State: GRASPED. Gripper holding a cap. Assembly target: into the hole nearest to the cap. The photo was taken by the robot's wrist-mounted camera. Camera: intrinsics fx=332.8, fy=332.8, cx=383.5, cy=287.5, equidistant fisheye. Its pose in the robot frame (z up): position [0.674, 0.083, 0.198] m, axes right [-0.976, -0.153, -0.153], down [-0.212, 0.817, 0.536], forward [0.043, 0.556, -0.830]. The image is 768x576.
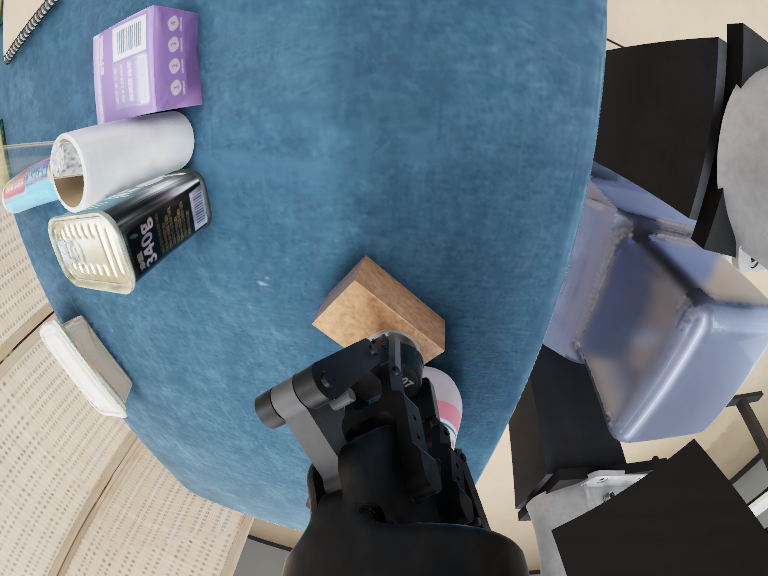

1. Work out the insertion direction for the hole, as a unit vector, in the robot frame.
[0.00, 0.00, -1.00]
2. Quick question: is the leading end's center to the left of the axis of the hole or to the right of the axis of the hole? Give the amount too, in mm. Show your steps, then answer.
Leading end at (398, 363), hole at (392, 350)
Gap along the axis ≈ 20.2 mm
Pushed straight in, it lands at (402, 341)
Its miss has a component of 8.1 px to the right
Scale that way ≈ 1.48 px/mm
Offset = 8.1 / 1.48 = 5.5 mm
Answer: right, 5.5 mm
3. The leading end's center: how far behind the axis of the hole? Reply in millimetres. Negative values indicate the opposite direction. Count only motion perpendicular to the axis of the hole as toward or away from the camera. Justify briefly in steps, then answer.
Leading end at (398, 363), hole at (392, 350)
Gap along the axis ≈ 20.2 mm
Pushed straight in, it lands at (402, 341)
Its miss has a component of 10.8 px toward the viewer
Scale that way ≈ 1.08 px/mm
Offset = 10.8 / 1.08 = 10.0 mm
Answer: -10.0
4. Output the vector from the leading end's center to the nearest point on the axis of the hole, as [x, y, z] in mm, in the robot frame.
[5.0, 10.3, 0.0]
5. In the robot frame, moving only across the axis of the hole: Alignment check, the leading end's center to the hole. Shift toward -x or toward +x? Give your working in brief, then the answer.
Move to the right ≈ -5.5 mm, along [-1.00, -0.05, 0.00]
Move away from the viewer ≈ 10.1 mm, along [-0.05, 1.00, 0.00]
x: -5.5 × -1.0 + 10.1 × -0.05 = 5.0 mm
Answer: +x
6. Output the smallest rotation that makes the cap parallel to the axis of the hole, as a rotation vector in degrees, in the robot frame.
[-9, -1, 0]
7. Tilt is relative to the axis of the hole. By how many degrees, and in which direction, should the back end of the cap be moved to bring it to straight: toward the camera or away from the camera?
9°, away from the camera
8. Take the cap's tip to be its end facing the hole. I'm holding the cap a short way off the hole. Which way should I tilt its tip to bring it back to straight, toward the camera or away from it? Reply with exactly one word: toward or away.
toward
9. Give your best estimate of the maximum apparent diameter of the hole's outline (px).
48 px
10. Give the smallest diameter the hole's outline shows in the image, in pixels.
35 px
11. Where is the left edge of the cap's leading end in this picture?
(374, 358)
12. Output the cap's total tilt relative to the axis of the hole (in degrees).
9°
